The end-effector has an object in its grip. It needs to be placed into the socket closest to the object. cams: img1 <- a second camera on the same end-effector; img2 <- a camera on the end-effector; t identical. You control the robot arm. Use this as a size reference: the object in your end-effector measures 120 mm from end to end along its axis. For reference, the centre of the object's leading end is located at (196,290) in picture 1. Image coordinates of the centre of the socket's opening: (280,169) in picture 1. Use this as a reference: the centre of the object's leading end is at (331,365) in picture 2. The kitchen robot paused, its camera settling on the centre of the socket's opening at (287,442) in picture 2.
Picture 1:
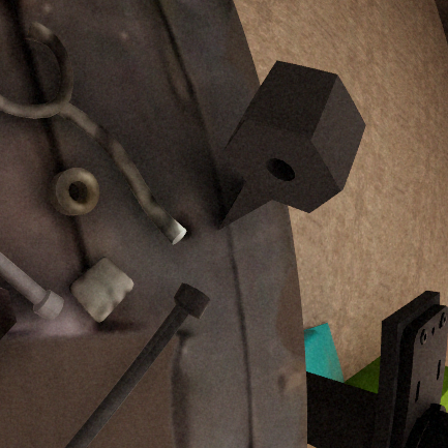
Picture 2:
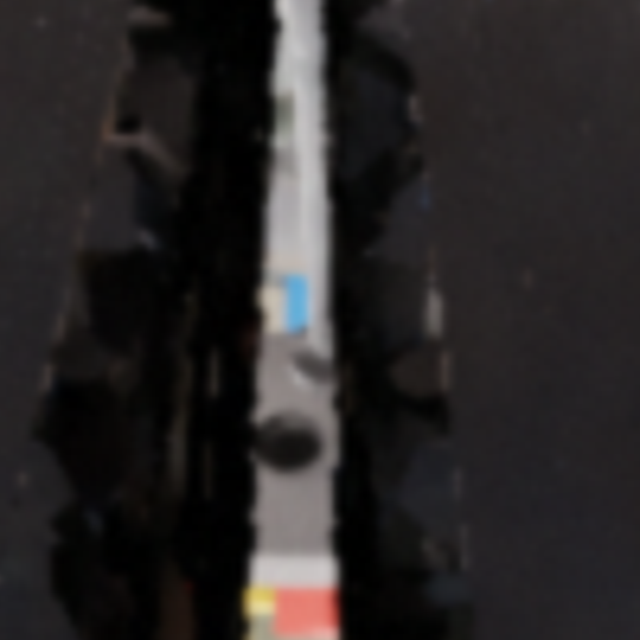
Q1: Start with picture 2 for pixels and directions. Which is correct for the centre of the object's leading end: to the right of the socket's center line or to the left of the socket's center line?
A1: Right
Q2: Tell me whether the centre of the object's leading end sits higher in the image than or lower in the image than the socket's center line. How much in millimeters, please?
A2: Lower, 2 mm
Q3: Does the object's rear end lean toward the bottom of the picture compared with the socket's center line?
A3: No
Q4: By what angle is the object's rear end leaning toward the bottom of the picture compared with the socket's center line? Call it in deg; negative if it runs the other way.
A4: -7
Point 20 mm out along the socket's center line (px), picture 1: (250,228)
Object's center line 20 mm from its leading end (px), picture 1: (143,365)
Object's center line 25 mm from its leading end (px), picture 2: (324,263)
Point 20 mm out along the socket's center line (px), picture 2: (278,403)
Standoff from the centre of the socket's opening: 43 mm
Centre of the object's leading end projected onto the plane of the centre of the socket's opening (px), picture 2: (341,455)
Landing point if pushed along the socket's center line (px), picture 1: (272,151)
